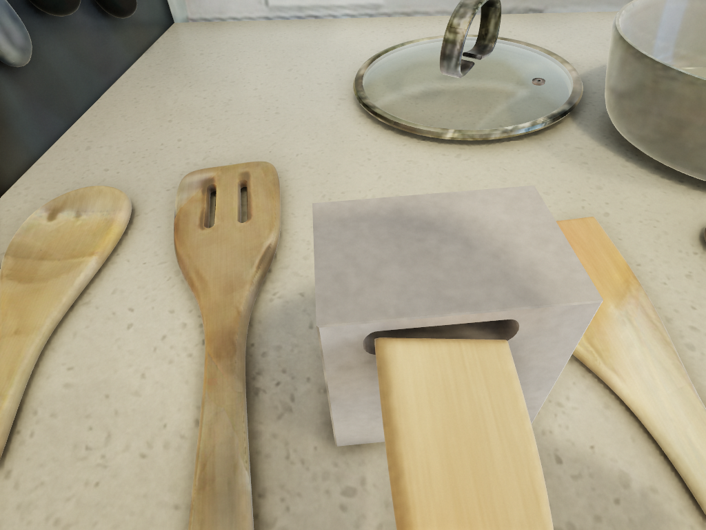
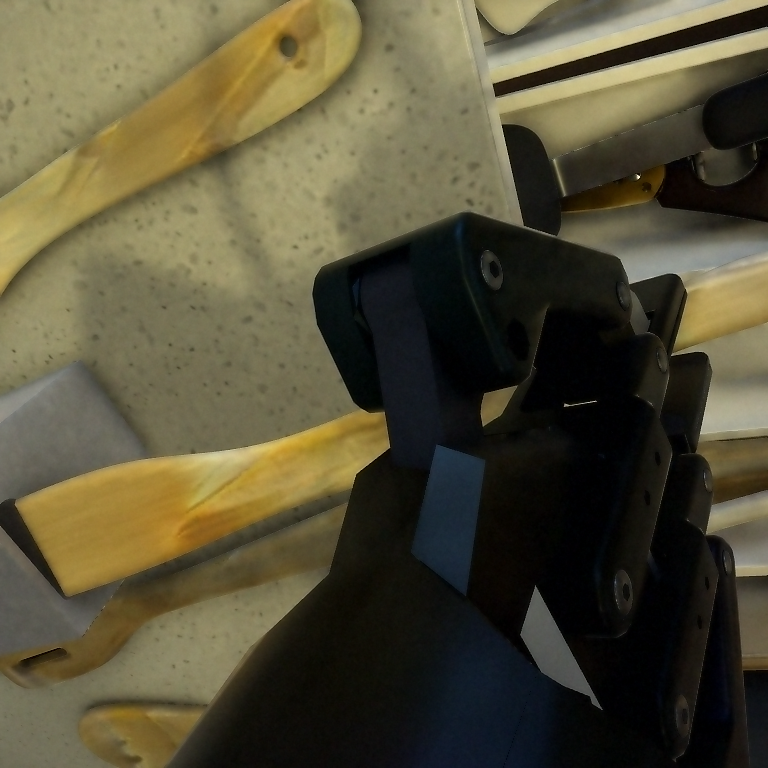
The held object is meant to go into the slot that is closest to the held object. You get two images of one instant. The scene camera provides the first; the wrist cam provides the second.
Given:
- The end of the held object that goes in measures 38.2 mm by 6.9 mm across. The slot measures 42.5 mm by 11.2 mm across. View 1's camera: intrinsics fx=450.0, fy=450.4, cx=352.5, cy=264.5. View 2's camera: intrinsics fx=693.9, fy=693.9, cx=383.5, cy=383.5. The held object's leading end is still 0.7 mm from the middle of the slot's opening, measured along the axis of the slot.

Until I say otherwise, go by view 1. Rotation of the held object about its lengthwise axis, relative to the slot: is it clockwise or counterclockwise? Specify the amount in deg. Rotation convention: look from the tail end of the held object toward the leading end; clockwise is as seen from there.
clockwise, 13 degrees
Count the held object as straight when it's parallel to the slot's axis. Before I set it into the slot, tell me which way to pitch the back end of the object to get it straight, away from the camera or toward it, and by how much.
Toward the camera by 8°
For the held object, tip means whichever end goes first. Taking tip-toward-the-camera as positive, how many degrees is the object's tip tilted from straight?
8 degrees
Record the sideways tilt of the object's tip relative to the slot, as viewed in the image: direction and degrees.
Right, 2°
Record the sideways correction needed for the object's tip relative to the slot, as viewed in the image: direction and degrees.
Left, 2°
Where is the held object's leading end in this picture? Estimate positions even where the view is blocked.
[442, 339]
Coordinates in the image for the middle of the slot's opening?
[441, 337]
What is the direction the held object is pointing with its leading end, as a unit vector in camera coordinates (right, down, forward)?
[-0.08, -0.81, 0.58]
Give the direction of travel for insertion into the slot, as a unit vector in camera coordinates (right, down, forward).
[-0.08, -0.72, 0.69]
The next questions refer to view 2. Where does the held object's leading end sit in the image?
[42, 548]
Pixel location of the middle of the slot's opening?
[41, 549]
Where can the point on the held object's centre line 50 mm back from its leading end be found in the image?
[161, 502]
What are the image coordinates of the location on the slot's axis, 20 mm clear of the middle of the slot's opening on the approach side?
[82, 537]
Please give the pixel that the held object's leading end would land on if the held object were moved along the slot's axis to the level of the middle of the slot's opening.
[41, 549]
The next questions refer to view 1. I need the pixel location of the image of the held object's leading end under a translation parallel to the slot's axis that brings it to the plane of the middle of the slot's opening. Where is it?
[441, 337]
